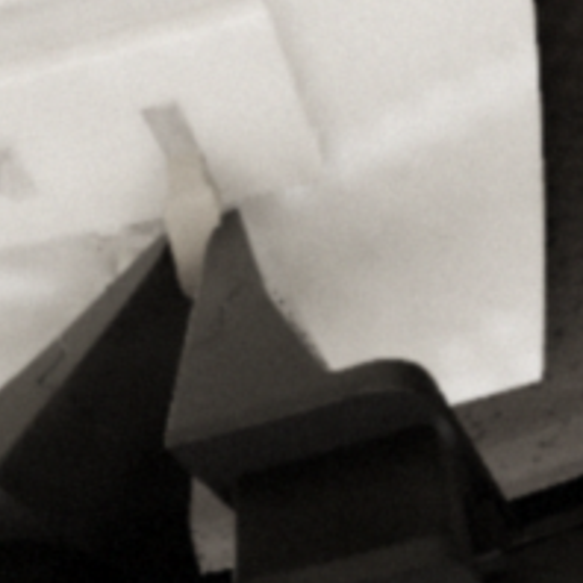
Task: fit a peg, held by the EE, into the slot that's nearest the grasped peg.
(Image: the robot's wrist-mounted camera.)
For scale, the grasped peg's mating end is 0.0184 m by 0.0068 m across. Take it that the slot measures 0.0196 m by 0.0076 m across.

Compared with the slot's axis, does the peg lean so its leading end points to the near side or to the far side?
near side

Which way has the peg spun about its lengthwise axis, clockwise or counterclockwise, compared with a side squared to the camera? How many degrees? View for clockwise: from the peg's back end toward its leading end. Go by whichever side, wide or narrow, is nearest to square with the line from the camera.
counterclockwise, 11°

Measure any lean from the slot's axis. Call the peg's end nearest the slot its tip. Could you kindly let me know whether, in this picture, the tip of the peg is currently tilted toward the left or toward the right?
The tip is tilted toward the left.

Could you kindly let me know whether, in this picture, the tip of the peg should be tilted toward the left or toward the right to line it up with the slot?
The tip should be tilted toward the right.

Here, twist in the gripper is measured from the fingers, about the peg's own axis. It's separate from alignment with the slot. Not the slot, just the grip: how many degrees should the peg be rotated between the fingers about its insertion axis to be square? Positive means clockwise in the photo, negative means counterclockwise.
-12°

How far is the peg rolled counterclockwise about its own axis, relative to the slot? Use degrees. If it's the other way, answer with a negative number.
-2

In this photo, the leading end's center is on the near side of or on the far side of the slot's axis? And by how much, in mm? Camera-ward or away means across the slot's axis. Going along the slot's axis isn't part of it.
far side, 7.5 mm

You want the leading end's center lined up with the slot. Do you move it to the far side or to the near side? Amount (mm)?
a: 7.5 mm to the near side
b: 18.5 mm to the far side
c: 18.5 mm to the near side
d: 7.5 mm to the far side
a
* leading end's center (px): (194, 177)
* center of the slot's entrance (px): (174, 138)
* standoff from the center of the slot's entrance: 4.1 mm
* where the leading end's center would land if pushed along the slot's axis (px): (194, 162)
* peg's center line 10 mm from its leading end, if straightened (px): (196, 217)
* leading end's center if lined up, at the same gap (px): (174, 153)
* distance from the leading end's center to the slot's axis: 8.4 mm
